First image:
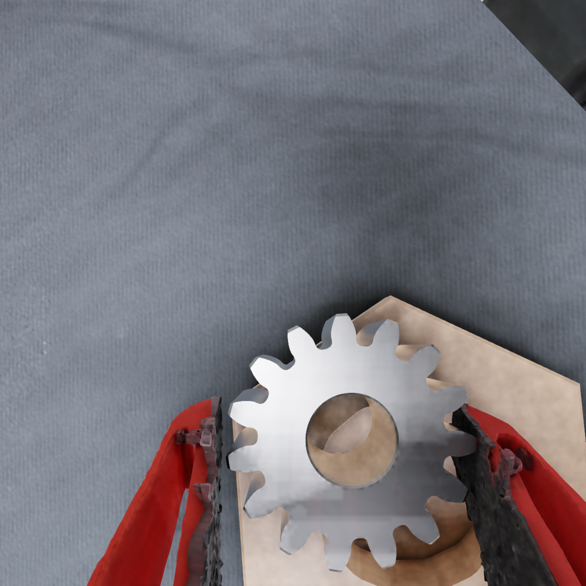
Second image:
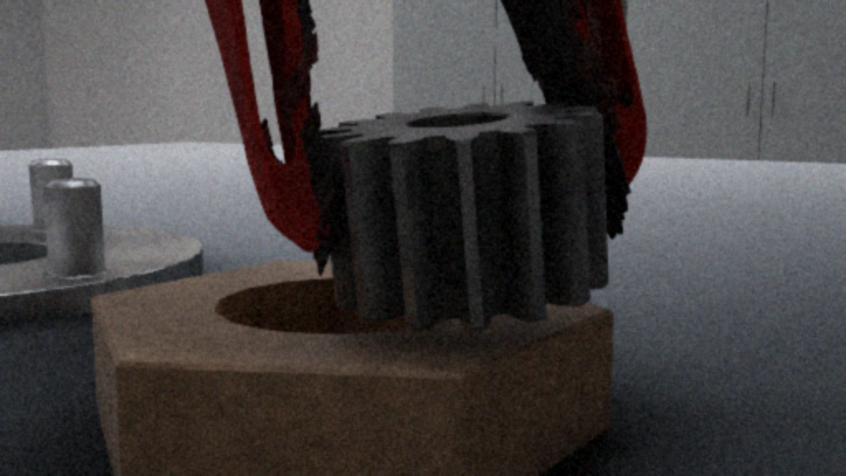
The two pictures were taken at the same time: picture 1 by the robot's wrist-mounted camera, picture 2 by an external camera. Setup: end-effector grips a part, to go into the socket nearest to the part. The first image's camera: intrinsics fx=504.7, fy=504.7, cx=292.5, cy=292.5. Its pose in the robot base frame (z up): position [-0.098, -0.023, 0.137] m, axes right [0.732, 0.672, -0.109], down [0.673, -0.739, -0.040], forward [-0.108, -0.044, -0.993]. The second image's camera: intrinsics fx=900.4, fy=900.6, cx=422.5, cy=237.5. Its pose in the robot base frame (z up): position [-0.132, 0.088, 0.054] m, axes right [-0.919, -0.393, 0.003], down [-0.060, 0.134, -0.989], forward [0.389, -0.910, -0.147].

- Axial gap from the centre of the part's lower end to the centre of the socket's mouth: 5.5 mm
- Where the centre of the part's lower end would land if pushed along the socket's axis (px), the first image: (337, 413)
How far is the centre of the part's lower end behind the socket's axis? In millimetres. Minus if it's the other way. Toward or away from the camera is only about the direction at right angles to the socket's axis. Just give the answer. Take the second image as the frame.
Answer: -12.2
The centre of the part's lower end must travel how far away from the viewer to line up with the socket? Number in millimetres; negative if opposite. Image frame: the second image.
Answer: 12.2
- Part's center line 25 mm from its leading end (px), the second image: (457, 123)
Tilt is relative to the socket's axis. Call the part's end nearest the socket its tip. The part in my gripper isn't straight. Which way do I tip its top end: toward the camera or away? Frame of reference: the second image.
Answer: Away from the camera.
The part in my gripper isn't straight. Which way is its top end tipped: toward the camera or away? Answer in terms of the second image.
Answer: Toward the camera.
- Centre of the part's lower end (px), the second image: (470, 284)
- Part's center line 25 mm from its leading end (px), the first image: (351, 439)
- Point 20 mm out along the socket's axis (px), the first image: (420, 534)
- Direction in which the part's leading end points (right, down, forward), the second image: [0.09, 0.97, 0.25]
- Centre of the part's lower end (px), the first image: (337, 418)
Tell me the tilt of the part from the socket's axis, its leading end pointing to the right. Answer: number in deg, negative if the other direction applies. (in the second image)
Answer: 5
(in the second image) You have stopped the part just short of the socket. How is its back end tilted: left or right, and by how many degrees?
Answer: Left, 5°
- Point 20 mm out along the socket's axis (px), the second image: (343, 184)
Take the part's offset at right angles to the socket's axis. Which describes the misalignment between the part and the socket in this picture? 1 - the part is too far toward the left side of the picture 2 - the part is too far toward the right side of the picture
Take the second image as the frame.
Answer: 2
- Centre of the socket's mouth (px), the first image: (408, 495)
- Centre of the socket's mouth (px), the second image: (344, 302)
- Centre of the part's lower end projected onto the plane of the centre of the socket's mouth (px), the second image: (469, 318)
